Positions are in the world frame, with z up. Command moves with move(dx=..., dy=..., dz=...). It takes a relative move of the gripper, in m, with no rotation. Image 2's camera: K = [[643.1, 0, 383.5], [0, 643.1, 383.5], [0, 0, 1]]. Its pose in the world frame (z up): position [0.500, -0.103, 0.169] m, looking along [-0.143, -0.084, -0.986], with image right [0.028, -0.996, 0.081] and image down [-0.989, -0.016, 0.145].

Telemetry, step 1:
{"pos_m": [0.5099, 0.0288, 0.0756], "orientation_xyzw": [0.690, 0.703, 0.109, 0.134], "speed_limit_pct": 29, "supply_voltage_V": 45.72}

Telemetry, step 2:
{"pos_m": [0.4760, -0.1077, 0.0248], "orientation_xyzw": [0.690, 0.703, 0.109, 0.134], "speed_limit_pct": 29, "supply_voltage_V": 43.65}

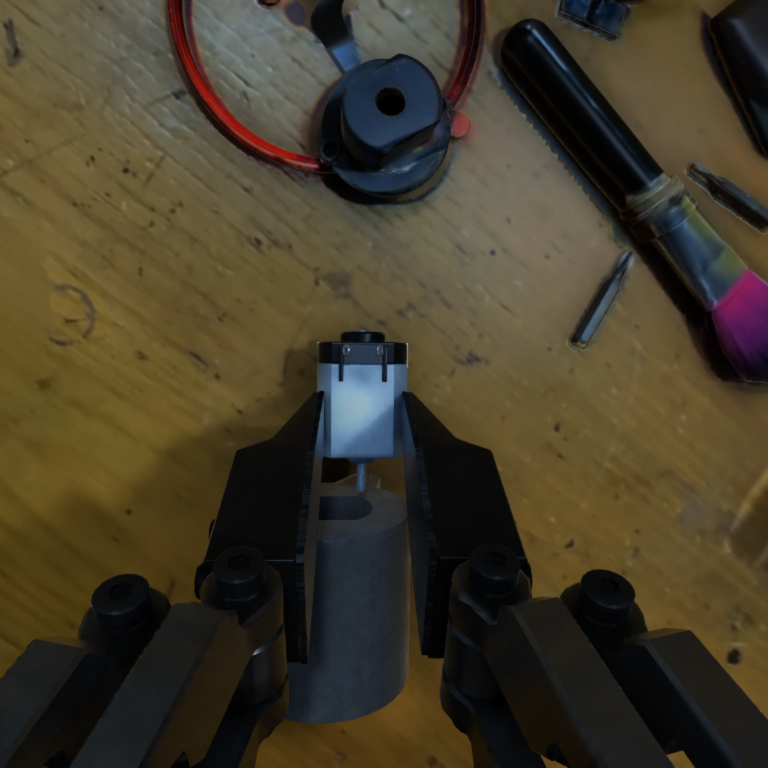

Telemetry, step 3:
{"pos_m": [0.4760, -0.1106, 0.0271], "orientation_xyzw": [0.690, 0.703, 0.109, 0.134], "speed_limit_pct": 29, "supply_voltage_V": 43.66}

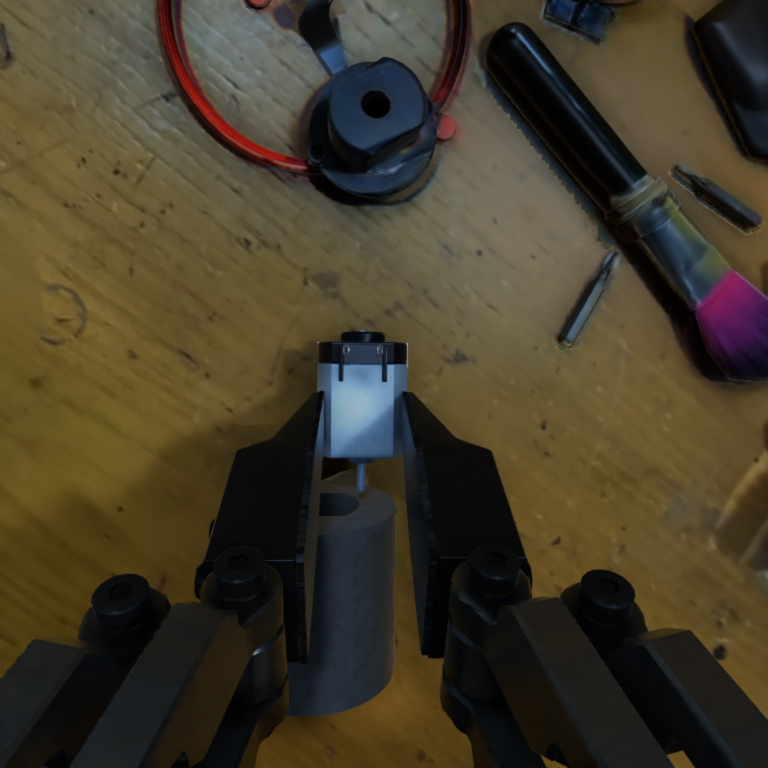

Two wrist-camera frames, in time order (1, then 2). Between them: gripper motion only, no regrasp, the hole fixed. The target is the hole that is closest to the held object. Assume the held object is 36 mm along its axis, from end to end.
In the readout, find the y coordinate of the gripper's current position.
-0.1106 m
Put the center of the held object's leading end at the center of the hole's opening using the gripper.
move(dx=-0.0031, dy=0.0108, dz=-0.0006)
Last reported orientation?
[0.690, 0.703, 0.109, 0.134]
